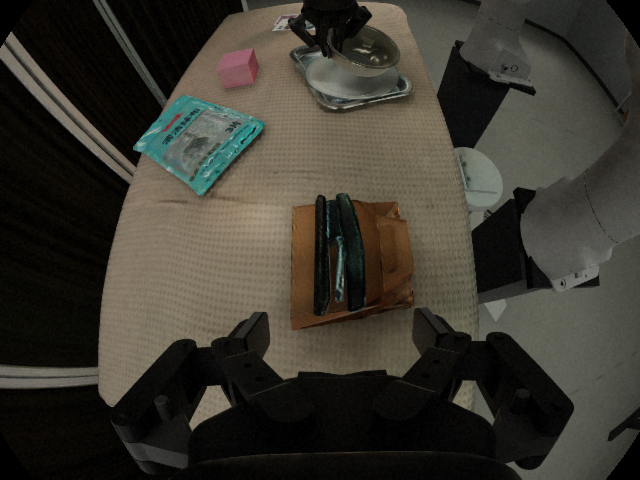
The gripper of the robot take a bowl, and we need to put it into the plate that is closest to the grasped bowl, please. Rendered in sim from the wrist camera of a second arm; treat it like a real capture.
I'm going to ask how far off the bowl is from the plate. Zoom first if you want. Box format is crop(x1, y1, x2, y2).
crop(280, 0, 480, 200)
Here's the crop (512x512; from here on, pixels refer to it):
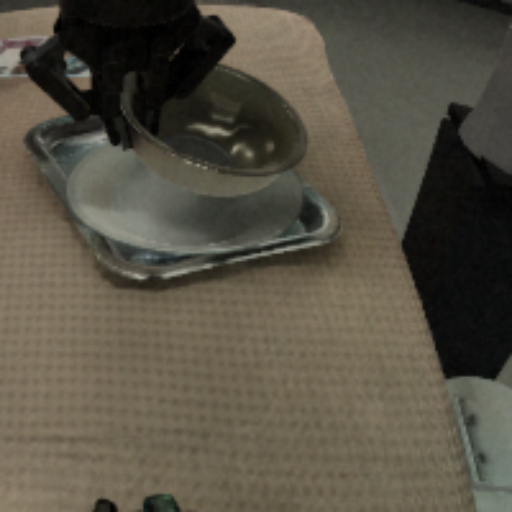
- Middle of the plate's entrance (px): (185, 182)
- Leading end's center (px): (196, 160)
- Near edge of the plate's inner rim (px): (183, 249)
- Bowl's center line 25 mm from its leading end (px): (205, 137)
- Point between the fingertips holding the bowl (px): (130, 134)
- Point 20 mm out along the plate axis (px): (186, 162)

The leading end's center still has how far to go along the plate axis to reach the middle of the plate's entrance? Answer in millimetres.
Hard to tell from this far: roughly 0 to 46 mm. A closer look would settle it.
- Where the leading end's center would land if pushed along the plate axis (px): (195, 186)
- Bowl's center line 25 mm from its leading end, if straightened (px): (197, 133)

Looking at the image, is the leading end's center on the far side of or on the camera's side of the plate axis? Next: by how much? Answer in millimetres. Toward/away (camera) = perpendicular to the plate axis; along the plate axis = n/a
Hard to tell from this view: probably between 17 mm to the camera's side and 0 mm. A closer look or another angle would help.

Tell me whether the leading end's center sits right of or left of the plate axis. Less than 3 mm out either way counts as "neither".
Right

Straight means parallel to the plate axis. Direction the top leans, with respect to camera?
Toward the camera.

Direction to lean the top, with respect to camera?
Away from the camera.

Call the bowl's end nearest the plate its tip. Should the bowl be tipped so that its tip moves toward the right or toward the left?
Its tip should move toward the right.

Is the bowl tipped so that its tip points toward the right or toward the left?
Its tip points toward the left.
